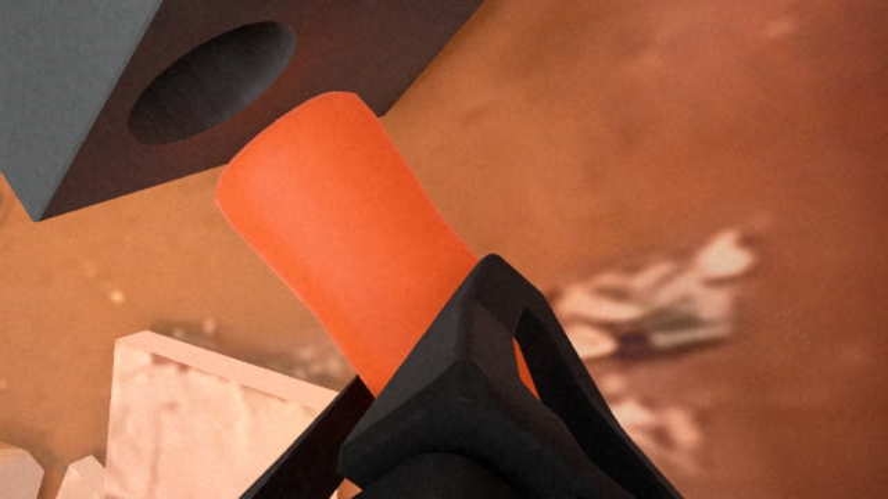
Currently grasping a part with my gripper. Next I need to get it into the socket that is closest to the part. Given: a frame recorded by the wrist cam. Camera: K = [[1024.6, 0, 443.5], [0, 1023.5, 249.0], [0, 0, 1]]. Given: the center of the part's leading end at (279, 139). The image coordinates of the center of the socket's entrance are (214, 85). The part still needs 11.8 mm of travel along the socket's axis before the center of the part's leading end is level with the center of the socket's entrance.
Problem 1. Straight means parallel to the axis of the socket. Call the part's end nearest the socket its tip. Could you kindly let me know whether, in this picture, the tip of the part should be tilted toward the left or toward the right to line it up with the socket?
The tip should be tilted toward the right.
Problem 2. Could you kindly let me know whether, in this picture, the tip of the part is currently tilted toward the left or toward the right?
The tip is tilted toward the left.
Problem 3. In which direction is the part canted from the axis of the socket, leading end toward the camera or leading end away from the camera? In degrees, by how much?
toward, 6.4°
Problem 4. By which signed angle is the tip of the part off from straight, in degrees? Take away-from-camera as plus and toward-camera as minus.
-6.4°
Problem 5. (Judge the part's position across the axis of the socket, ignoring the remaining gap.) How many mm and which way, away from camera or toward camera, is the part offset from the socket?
10 mm away from the camera.
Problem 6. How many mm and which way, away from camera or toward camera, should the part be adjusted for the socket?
10 mm toward the camera.
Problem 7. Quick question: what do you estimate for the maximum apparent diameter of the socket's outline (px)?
196 px
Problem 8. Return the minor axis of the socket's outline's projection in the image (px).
78 px
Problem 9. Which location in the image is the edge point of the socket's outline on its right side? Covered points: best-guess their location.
(295, 32)
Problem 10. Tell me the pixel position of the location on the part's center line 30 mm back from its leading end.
(378, 265)
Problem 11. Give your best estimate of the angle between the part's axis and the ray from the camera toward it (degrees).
78.1°
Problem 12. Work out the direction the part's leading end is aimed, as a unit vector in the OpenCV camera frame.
[-0.62, -0.78, 0.03]
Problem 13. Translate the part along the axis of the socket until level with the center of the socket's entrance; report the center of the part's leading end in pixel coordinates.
(245, 89)
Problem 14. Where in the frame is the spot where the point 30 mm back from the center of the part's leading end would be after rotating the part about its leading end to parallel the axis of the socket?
(368, 269)
